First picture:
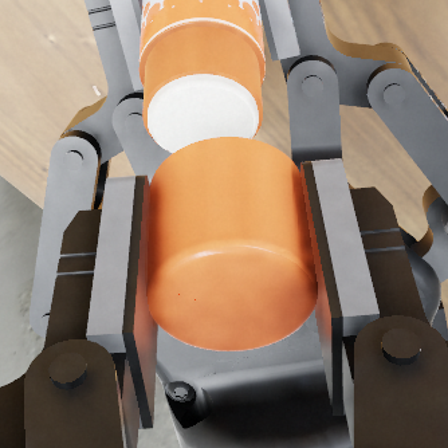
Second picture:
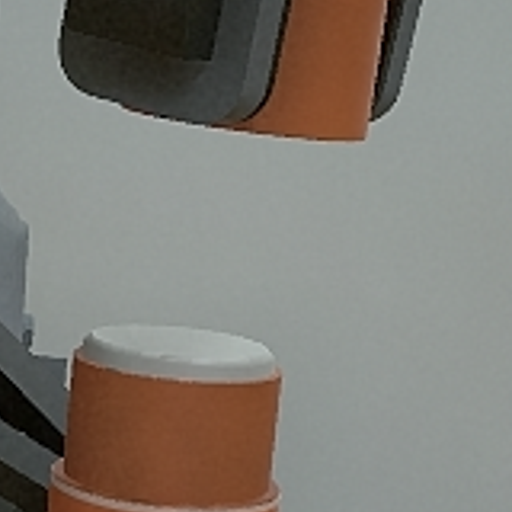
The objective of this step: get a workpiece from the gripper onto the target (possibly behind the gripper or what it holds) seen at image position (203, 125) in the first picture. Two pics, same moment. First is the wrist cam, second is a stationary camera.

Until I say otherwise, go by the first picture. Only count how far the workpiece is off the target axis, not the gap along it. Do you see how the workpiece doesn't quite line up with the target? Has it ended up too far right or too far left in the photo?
It's ended up too far right.
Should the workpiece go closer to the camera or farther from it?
Farther
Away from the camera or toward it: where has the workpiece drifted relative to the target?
Toward it
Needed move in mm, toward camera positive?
-7.9 mm
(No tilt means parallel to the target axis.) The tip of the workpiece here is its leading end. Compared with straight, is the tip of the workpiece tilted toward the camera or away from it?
The tip is tilted 3° away from the camera.
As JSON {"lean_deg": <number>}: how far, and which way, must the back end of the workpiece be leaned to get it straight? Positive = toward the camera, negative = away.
{"lean_deg": -3}
